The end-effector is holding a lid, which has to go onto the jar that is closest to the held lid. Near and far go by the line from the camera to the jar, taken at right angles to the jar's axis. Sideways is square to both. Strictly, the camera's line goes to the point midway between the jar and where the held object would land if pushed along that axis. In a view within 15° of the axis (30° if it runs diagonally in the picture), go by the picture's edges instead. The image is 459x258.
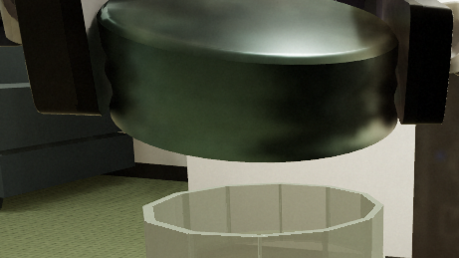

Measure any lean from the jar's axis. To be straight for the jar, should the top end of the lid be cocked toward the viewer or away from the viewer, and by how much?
Away from the viewer, 15°

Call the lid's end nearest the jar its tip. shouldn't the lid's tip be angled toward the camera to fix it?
yes
